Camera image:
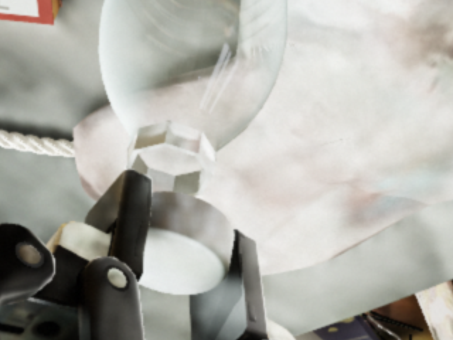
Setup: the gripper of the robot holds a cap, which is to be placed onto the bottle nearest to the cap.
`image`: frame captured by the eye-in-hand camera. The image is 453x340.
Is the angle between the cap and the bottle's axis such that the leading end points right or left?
right
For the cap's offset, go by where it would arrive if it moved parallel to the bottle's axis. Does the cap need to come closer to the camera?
No.
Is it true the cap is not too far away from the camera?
Yes
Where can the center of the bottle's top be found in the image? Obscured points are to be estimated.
[168, 173]
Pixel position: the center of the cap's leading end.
[177, 227]
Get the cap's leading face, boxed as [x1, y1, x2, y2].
[120, 190, 234, 260]
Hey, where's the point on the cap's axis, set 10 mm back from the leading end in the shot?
[169, 259]
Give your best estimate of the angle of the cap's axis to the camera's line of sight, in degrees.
55 degrees
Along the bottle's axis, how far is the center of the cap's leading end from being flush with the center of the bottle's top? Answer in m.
0.0189 m
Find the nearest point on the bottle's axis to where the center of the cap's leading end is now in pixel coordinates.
[158, 228]
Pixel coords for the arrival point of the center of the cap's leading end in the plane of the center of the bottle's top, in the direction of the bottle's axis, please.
[186, 172]
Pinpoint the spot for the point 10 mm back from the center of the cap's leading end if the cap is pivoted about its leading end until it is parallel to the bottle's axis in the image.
[171, 259]
